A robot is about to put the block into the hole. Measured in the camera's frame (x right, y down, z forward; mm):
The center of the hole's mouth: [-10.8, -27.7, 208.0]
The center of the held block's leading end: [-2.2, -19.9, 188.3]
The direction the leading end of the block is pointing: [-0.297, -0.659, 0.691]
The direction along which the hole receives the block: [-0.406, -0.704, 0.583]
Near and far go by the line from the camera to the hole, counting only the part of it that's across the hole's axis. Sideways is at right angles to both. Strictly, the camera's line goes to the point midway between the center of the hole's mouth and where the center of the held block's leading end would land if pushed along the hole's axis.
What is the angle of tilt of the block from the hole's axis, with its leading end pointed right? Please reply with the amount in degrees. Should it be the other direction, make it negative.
3.8
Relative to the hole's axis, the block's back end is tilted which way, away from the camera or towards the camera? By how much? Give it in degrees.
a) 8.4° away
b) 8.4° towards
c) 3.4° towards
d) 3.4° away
b
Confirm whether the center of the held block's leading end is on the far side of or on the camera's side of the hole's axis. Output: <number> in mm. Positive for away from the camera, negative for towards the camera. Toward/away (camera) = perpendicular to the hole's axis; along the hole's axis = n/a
-9
